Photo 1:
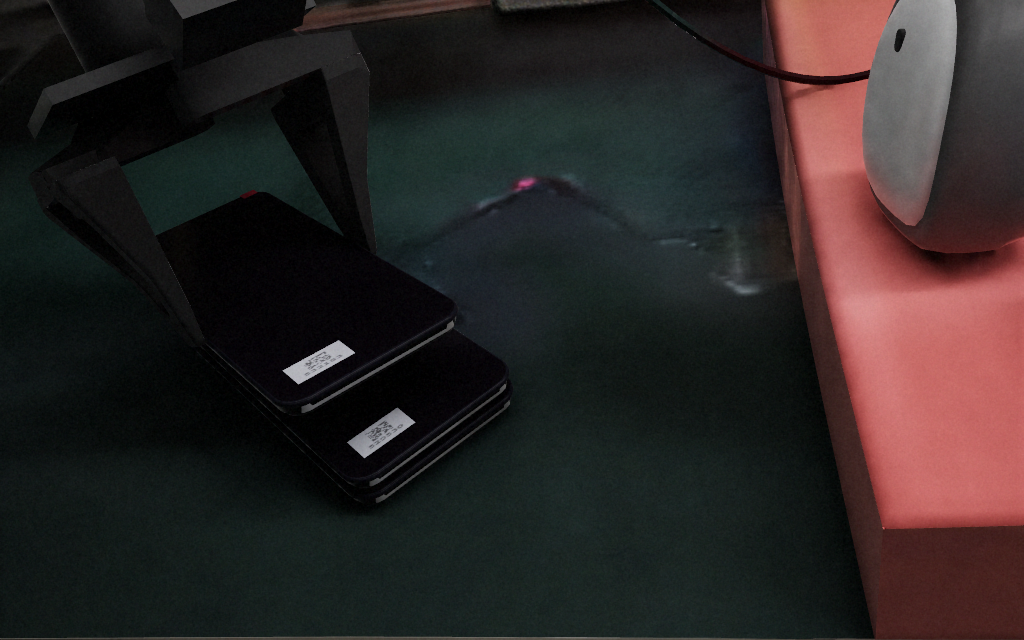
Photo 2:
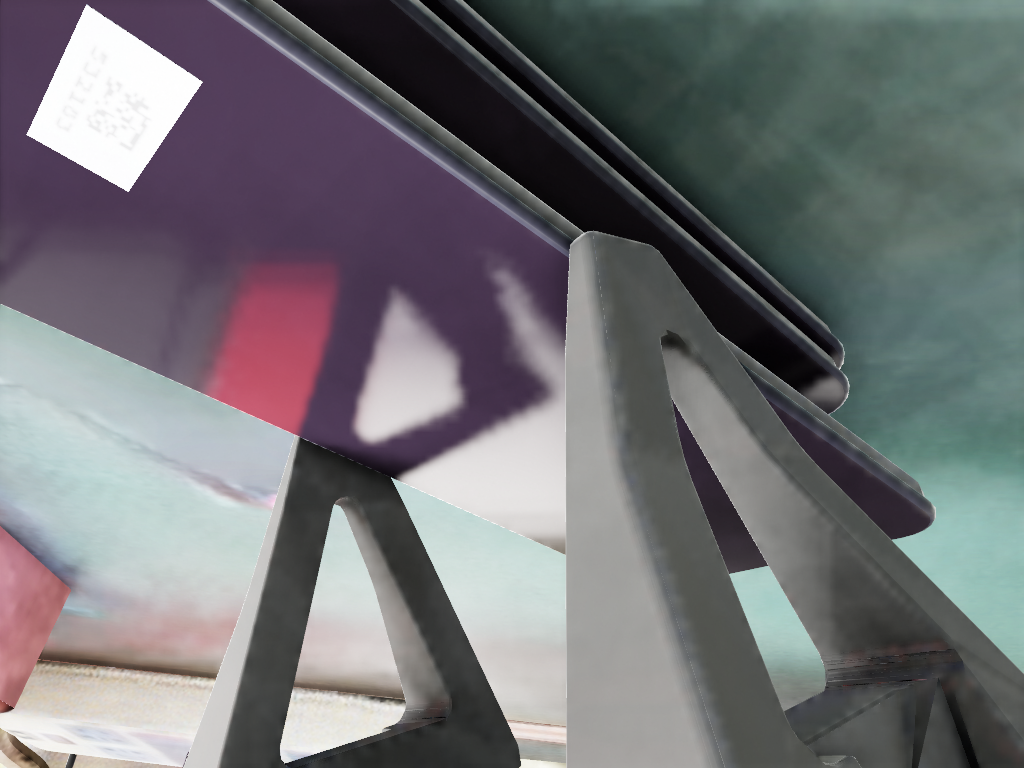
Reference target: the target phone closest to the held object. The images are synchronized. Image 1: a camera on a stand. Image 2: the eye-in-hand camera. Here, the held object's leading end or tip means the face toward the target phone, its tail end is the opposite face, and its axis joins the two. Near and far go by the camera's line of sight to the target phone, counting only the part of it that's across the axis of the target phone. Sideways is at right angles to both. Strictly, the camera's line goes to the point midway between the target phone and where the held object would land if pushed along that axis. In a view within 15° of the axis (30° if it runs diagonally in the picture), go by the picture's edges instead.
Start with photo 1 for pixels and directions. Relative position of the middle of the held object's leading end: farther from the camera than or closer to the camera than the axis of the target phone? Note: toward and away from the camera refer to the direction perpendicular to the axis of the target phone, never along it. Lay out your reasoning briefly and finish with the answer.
Photo 1: leading end at (276, 295), target phone at (321, 333)
Photo 2: leading end at (496, 368), target phone at (441, 276)
Let g be the gap along the axis, d the offset away from photo 1's camera, and s the offset to the right in photo 1
s ≈ -10.7 mm
In photo 1 it looks 20.9 mm out along the axis: 0.81 g + 0.59 d + 0.01 s = 20.9
In photo 2 it looks 12.9 mm across the axis (right is positive): 0.7 d - 0.71 s = 12.9
Solving: g = 20.4 mm, d = 7.6 mm
=> Farther

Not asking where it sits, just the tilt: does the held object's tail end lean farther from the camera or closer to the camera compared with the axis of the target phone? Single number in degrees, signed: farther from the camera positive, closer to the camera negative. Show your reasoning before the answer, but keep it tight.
If it were straight, the held object would be seen about 56° from end-on
It's seen about 61° from end-on
Its tail end leans 61 - 56 = 5° farther from the camera, so its leading end points closer to the camera
=> 5

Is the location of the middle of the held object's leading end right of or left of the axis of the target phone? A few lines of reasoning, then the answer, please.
Leading end at (276, 295), target phone at (321, 333)
Gap along the axis ≈ 20.6 mm
Pushed straight on, it lands at (292, 333)
Its miss has a component of 26.1 px left
Scale that way ≈ 2.43 px/mm
Offset = 26.1 / 2.43 = 10.7 mm
=> Left

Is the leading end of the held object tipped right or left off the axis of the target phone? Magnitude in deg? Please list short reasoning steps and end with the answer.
Leading end at (276, 295)
10 mm back along its center line: (269, 275)
If it were straight, that would be at (268, 276)
The difference has a component of 1.4 px right
At about 2.54 px/mm, that's 1.4 / 2.54 = 0.6 mm
Its tail end leans asin(0.6 / 10) = 3° that way, so its leading end points left
=> Left, 3°

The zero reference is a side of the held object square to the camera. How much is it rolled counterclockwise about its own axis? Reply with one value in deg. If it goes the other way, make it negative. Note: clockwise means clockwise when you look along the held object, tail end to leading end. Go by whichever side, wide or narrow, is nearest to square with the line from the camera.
18

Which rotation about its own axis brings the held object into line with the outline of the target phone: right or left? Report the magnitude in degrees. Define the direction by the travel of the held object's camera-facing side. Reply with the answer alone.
Right, 1°

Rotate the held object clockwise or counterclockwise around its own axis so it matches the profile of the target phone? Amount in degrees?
Counterclockwise, 1°

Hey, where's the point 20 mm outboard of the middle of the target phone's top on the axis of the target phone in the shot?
(306, 296)

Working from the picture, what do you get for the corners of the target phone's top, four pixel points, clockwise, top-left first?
(156, 304), (296, 222), (520, 369), (355, 489)

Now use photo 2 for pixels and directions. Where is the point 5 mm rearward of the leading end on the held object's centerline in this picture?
(492, 392)

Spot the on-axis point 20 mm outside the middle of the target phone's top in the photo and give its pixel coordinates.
(422, 356)

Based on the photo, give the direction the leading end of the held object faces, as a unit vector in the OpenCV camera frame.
[0.12, -0.84, 0.53]

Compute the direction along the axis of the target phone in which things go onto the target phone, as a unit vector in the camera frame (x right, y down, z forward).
[0.11, -0.78, 0.61]

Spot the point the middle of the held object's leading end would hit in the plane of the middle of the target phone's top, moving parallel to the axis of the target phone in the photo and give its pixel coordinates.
(510, 284)

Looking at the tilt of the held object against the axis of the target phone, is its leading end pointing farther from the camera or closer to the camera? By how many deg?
Closer, 6°

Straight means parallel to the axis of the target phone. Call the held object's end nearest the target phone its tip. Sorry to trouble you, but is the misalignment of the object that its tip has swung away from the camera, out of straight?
No

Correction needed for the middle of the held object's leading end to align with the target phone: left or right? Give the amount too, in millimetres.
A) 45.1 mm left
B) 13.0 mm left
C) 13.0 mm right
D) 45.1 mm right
B

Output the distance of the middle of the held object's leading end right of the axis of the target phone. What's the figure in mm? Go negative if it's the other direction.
13.0
